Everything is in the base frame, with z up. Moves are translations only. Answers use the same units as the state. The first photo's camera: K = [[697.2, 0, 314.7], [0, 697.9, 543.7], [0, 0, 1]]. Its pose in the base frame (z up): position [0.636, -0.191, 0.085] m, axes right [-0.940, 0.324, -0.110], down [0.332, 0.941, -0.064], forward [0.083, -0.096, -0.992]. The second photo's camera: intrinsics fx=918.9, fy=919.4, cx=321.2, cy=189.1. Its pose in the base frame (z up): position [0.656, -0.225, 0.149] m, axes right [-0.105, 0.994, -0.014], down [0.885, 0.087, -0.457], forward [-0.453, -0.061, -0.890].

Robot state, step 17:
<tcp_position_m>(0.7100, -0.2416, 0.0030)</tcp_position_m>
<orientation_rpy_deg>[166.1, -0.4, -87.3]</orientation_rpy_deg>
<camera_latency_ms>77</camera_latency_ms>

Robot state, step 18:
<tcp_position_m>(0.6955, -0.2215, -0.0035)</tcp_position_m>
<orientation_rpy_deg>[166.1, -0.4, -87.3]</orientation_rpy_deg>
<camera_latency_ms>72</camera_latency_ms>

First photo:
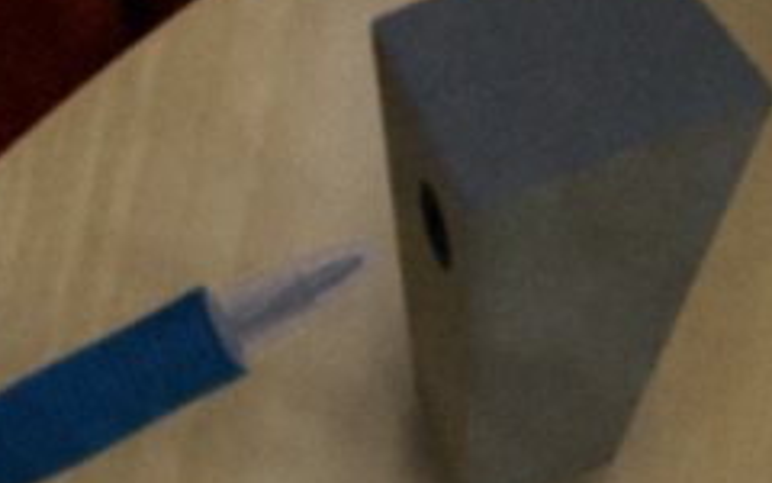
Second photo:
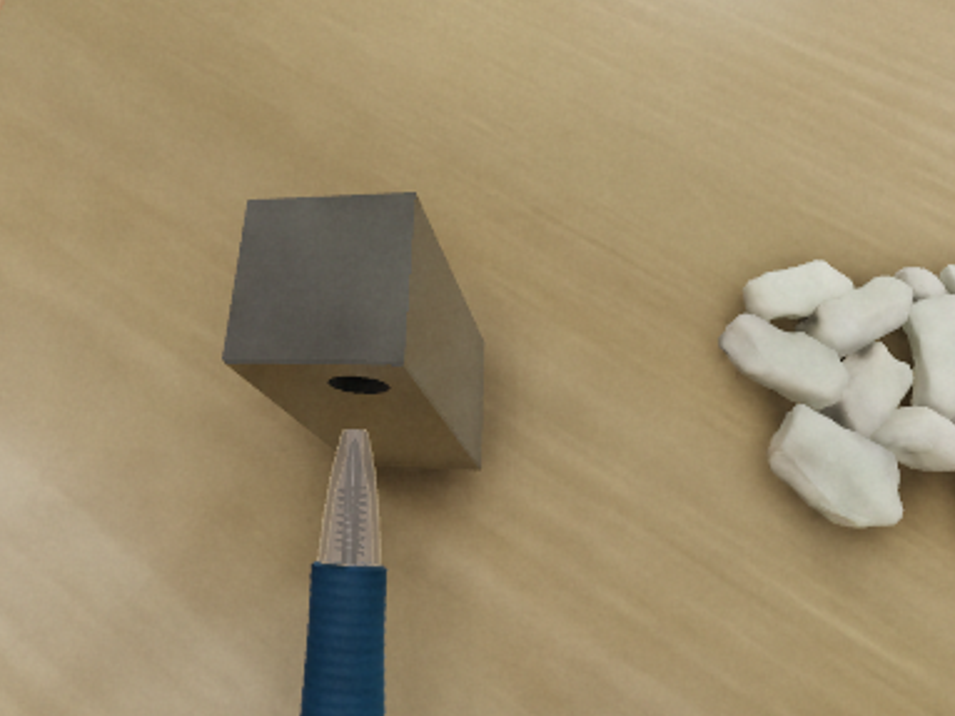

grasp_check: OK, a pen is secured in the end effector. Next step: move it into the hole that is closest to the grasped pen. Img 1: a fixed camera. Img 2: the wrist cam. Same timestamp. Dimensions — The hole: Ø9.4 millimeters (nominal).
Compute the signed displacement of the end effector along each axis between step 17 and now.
(-0.0145, 0.0201, -0.0065)
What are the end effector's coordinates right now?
(0.6955, -0.2215, -0.0035)
